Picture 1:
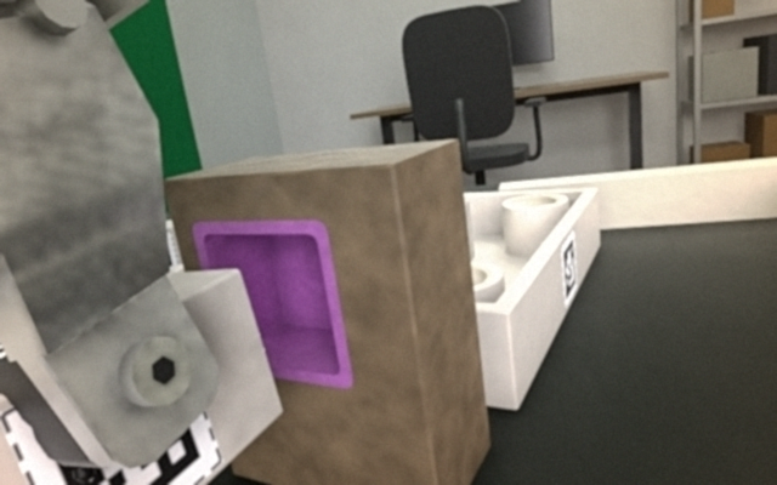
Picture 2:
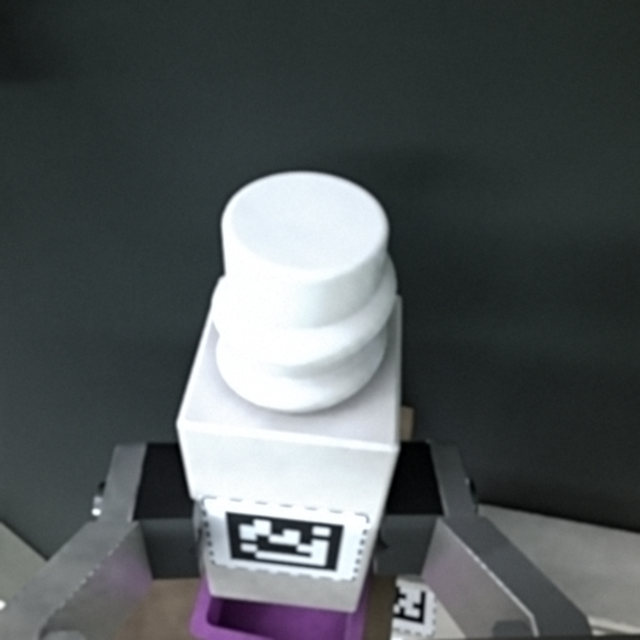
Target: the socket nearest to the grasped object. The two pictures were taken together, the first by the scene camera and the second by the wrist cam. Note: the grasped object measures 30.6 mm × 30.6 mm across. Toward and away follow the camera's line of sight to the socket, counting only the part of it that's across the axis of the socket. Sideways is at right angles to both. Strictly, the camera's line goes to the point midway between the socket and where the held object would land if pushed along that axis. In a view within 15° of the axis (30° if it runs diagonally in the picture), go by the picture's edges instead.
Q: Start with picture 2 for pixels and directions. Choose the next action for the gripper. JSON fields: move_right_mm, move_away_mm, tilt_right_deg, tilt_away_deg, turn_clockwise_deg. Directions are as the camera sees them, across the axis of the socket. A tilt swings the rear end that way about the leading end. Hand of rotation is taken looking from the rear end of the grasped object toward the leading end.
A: {"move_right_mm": -0.1, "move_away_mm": -0.2, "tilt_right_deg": 0, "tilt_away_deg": -2, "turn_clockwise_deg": 5}

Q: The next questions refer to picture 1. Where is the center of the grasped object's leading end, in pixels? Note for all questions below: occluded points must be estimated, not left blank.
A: (207, 341)

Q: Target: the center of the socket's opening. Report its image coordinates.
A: (269, 303)

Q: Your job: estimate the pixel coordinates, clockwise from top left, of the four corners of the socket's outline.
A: (202, 233), (316, 233), (341, 376), (231, 360)

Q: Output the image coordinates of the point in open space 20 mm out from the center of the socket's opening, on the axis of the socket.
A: (204, 341)

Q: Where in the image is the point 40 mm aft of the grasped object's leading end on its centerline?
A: (3, 473)

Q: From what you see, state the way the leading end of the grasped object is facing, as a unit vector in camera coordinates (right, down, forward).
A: [0.45, -0.32, 0.83]

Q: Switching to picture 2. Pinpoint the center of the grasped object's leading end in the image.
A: (291, 534)

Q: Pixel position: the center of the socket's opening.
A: (289, 567)

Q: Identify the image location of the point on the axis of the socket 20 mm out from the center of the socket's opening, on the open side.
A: (291, 534)

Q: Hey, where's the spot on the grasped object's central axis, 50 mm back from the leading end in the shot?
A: (297, 401)

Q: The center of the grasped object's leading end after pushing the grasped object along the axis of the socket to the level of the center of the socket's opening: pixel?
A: (289, 566)

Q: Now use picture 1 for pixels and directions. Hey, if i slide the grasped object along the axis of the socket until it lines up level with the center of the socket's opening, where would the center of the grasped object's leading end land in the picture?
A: (269, 304)
